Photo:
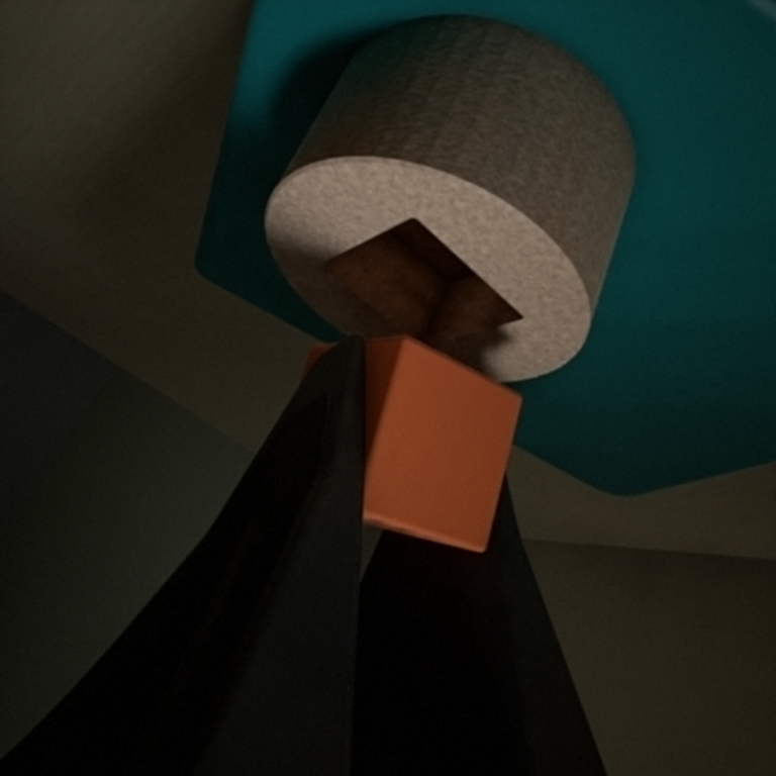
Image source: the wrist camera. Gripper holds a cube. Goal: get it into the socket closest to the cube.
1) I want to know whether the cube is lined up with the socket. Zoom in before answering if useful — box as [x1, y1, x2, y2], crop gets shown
[260, 230, 730, 700]
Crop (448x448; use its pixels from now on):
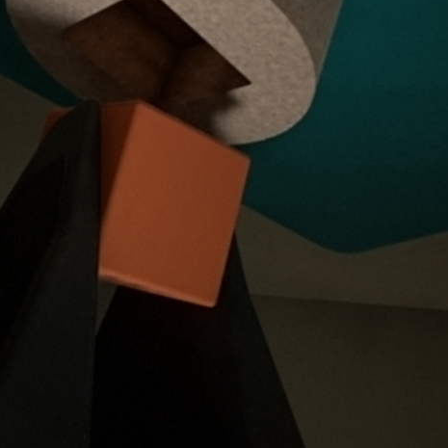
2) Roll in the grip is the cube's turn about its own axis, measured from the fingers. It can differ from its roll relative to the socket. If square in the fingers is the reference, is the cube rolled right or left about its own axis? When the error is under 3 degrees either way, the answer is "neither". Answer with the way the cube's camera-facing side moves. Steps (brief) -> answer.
Across its leading end, its midline runs from (89, 103) to (199, 156)
Square in the fingers, that would run from (89, 103) to (198, 156)
So it's rolled about 0°
=> neither
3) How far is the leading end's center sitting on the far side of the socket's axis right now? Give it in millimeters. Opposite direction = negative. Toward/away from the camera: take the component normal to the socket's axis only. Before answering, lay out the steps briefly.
Leading end at (147, 131), socket at (151, 57)
Gap along the axis ≈ 15.5 mm
Pushed straight in, it lands at (173, 69)
Its miss has a component of 3.0 px away from the camera
Scale that way ≈ 2.62 px/mm
Offset = 3.0 / 2.62 = 1.1 mm
=> 1.1
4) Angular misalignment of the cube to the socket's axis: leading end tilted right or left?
Left
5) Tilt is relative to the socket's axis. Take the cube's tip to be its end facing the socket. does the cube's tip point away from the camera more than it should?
no
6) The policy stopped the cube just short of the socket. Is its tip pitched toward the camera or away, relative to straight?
Its tip is pitched toward the camera.
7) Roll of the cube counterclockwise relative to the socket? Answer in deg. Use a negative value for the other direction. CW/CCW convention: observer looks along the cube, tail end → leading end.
-3
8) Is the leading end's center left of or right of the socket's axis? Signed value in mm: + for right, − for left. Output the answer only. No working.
5.2
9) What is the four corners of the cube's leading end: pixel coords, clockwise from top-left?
(47, 108), (140, 97), (253, 156), (153, 157)
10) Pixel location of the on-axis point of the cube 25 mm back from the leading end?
(113, 255)
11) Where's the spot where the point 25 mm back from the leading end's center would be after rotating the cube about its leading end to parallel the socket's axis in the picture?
(100, 245)
